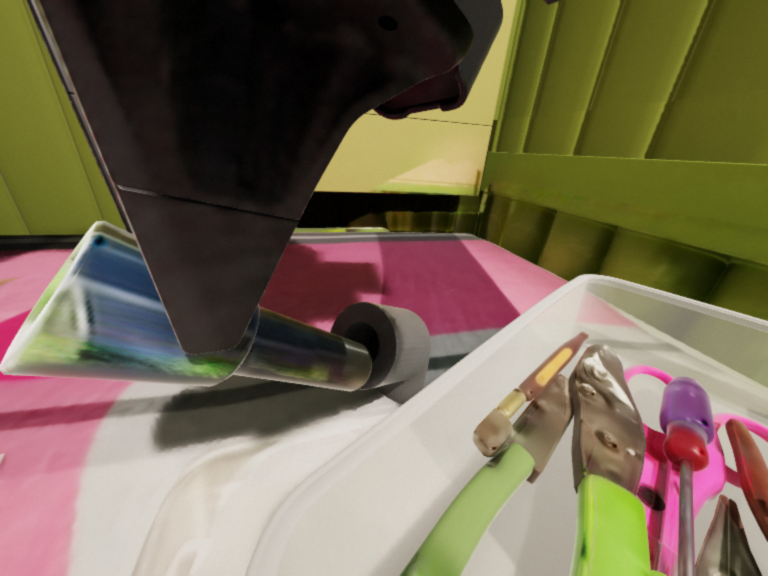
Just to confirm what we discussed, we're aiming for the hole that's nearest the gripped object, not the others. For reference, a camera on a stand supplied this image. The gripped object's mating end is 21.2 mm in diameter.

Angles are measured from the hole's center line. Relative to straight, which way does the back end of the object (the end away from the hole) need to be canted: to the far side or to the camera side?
Camera side
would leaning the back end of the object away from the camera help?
no
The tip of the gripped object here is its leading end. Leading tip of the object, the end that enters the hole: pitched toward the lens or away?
Toward the lens
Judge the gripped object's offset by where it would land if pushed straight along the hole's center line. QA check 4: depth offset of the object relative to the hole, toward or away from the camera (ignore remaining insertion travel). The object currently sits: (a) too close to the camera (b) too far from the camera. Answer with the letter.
a
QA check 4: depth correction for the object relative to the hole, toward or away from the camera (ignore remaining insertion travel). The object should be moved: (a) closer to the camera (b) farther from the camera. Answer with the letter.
b
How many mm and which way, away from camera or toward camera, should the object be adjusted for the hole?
2.5 mm away from the camera.
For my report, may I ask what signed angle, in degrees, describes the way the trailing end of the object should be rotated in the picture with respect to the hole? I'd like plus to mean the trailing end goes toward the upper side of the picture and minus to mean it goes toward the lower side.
-14°
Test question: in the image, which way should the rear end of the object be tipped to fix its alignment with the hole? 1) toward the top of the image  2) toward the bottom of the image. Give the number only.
2
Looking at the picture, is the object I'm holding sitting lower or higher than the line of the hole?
lower
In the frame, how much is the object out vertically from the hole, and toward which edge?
9.8 mm, toward the bottom edge
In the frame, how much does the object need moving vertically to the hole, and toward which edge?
9.8 mm, toward the top edge
